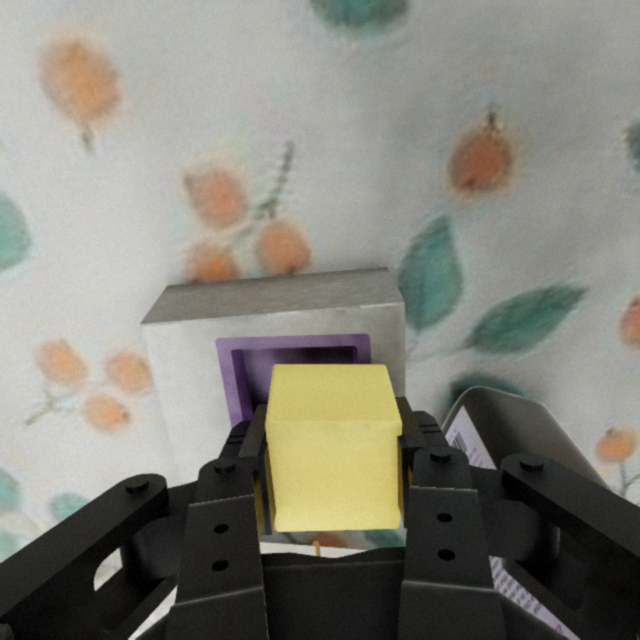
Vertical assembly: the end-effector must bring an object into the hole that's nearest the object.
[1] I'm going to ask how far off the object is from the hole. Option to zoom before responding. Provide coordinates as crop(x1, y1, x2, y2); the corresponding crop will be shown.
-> crop(140, 260, 460, 580)
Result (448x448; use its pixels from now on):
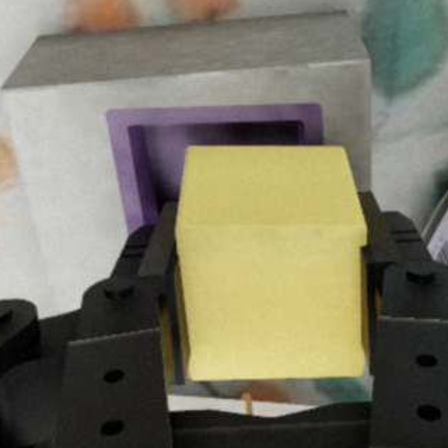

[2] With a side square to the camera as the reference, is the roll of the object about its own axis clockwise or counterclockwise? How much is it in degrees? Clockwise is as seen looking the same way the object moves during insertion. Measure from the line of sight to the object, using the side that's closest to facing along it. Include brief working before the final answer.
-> Across its leading end, its midline runs from (193, 217) to (345, 209)
Square to the camera, that would run from (193, 216) to (345, 211)
So it's rolled about 1° counterclockwise
Answer: Counterclockwise, 1°

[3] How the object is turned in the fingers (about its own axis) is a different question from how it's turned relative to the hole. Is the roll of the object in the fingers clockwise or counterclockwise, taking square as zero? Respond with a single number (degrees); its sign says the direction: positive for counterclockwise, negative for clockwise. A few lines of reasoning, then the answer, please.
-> Across its leading end, its midline runs from (193, 217) to (345, 209)
Square in the fingers, that would run from (193, 218) to (345, 209)
So it's rolled about 1° clockwise
Answer: -1

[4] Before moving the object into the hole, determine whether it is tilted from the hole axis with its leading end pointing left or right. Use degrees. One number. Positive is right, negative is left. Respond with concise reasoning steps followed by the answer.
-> Leading end at (269, 213)
30 mm back along its center line: (272, 294)
If it were straight, that would be at (278, 303)
The difference has a component of 5.4 px left
At about 5.08 px/mm, that's 5.4 / 5.08 = 1.1 mm
Its back end leans asin(1.1 / 30) = 2° that way, so its leading end points right
Answer: 2

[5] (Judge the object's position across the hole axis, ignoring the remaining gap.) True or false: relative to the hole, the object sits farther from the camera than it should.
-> True

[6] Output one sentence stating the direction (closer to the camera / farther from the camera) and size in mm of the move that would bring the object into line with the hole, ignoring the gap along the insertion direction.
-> Move it 3.3 mm closer to the camera.

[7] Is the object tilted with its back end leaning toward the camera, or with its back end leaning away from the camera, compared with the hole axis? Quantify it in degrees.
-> Toward, 4°

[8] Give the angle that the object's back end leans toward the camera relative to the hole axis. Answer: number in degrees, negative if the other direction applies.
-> 4

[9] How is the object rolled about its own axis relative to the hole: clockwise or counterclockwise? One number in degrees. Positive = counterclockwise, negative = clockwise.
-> -1

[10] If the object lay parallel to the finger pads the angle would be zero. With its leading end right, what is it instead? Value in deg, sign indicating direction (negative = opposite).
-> 0
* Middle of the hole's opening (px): (224, 196)
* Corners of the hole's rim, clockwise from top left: (126, 126), (303, 111), (311, 259), (152, 272)
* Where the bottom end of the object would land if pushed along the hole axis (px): (268, 205)
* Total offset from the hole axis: 11.1 mm
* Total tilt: 5°
